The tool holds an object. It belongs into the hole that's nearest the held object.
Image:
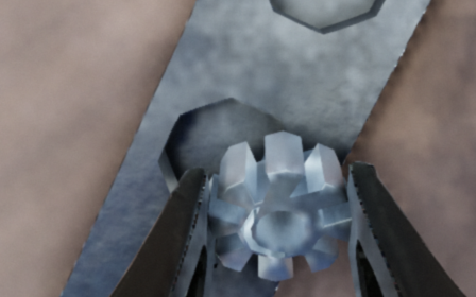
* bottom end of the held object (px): x=278, y=186
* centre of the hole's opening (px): x=228, y=164
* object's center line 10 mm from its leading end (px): x=280, y=222
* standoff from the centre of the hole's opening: 5.0 mm
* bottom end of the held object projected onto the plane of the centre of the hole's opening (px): x=277, y=175
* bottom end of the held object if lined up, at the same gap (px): x=226, y=174

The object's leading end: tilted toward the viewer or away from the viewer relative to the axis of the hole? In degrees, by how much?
toward, 14°

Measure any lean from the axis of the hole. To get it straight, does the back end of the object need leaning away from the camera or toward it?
Toward the camera

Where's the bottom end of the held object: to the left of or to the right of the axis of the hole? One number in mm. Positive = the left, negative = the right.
-12.0

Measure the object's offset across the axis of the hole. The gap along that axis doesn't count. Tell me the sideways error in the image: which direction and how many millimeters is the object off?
Right, 12.0 mm

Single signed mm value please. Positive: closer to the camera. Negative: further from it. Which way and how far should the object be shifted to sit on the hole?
2.6

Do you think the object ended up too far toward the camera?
No
